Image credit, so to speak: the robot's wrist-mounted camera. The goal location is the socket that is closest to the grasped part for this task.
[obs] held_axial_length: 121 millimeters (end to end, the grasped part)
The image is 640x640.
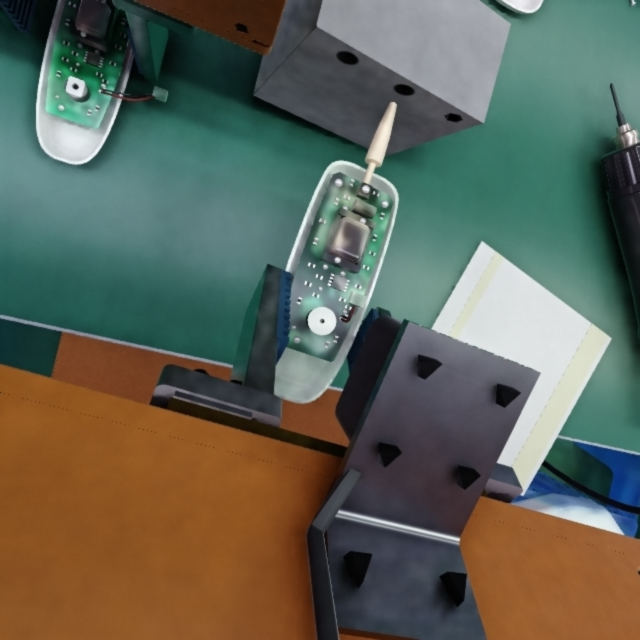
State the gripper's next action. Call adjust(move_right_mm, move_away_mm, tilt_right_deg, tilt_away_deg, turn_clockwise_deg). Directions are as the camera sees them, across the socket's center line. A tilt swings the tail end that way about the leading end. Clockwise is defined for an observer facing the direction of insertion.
adjust(2.7, 5.9, 4, 5, 0)

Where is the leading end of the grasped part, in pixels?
[393, 104]

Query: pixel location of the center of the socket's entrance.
[404, 90]

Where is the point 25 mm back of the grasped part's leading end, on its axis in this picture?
[372, 164]

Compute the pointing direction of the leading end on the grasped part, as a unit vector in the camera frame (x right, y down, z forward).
[0.33, -0.94, 0.04]

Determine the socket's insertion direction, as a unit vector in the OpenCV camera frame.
[0.25, -0.97, -0.04]

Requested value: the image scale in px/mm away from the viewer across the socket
1.3

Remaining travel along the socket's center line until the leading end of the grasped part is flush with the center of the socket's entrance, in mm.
9.1 mm

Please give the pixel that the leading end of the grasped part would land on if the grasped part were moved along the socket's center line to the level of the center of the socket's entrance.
[399, 80]

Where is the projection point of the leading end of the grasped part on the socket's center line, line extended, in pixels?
[398, 112]
